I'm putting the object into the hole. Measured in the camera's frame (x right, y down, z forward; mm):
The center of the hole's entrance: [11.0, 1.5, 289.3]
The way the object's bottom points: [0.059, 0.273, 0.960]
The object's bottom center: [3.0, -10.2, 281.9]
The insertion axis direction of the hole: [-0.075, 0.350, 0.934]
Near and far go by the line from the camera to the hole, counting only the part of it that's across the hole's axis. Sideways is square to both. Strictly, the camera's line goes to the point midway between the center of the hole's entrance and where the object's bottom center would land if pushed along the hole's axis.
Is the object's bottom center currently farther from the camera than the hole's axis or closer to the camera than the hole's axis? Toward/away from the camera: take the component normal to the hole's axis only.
Farther

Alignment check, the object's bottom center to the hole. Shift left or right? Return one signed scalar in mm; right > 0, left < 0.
10.6

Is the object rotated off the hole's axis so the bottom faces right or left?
Right

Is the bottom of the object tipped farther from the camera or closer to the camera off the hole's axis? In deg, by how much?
7° farther
